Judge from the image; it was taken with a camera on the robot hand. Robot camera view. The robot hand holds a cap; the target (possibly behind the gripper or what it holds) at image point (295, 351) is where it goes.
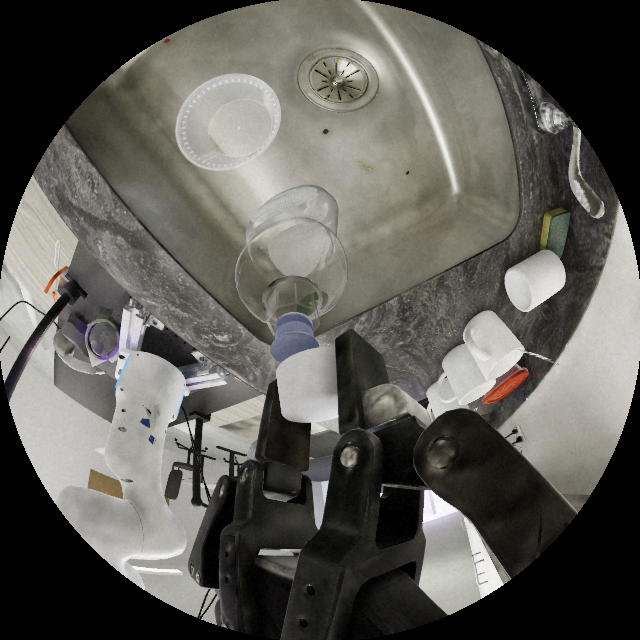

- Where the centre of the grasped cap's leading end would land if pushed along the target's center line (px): (314, 352)
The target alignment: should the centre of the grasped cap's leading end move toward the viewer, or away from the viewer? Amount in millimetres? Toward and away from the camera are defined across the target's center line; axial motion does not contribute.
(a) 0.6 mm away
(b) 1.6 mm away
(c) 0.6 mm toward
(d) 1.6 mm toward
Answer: d
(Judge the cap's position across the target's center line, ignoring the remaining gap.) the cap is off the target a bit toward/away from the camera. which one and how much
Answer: away, 1.6 mm
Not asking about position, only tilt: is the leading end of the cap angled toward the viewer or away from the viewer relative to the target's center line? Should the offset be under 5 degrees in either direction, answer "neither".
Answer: Toward
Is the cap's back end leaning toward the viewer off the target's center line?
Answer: No
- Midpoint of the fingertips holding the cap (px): (323, 368)
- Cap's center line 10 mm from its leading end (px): (321, 392)
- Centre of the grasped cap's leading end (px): (316, 369)
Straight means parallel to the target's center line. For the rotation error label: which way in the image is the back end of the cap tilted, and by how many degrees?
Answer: Right, 4°
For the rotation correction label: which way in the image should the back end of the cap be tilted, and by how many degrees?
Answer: Left, 4°
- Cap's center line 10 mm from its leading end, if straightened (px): (319, 390)
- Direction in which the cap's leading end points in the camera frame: [-0.19, -0.75, 0.63]
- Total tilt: 9 degrees
